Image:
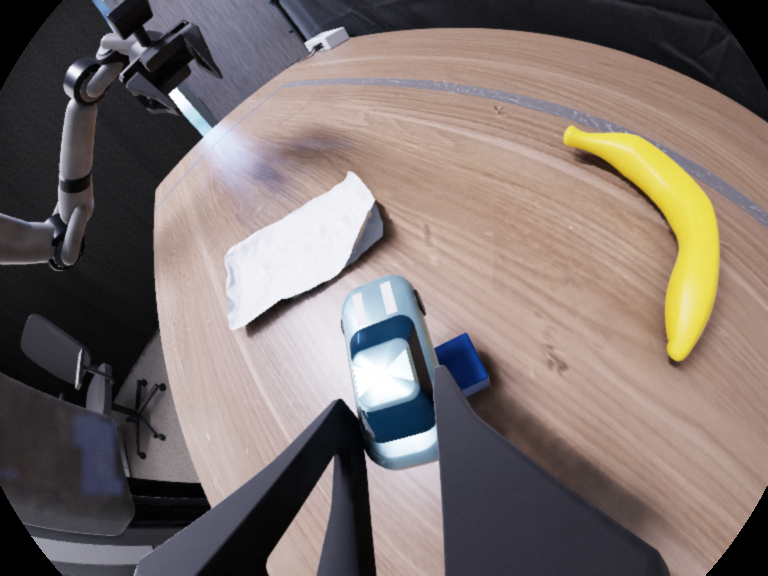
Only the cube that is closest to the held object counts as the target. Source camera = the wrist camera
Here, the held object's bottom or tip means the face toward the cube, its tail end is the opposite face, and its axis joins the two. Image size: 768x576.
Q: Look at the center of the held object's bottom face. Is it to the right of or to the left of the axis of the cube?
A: Left

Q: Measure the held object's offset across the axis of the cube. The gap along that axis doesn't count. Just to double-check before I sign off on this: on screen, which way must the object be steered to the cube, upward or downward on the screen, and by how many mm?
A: Upward, 8 mm

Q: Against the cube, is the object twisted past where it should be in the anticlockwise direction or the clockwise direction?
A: clockwise
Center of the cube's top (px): [453, 365]
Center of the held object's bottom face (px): [399, 370]
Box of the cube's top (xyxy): [419, 330, 490, 401]
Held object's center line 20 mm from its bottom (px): [379, 354]
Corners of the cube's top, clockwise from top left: [419, 354], [466, 330], [490, 376], [439, 401]
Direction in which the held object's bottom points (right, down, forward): [0.37, 0.49, 0.79]
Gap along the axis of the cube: 34 mm
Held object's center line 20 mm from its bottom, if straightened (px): [379, 356]
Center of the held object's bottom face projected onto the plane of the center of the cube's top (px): [422, 384]
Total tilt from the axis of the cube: 2.4°
